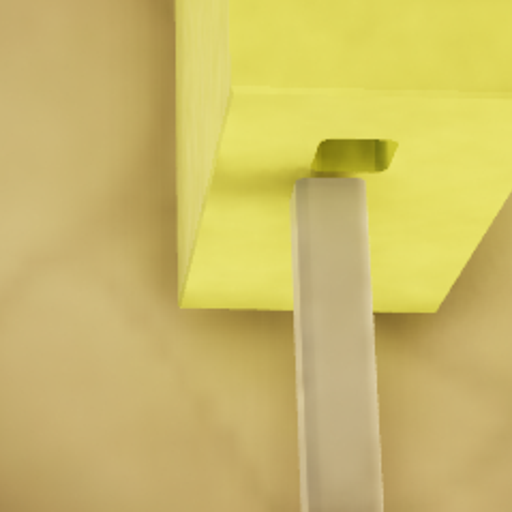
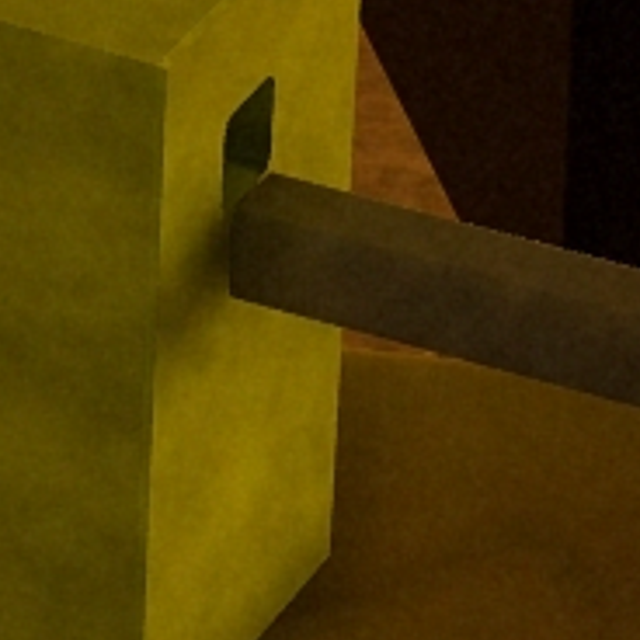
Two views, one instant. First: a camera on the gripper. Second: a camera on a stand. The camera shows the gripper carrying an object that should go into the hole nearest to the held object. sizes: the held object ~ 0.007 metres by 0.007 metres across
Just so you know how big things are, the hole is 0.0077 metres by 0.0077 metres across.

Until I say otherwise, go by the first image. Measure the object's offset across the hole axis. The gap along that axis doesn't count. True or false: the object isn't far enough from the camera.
False
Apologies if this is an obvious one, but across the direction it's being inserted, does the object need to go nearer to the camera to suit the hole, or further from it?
nearer
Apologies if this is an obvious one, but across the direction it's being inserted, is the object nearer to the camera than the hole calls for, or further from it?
further
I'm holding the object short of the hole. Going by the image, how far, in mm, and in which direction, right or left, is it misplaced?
2.8 mm, left
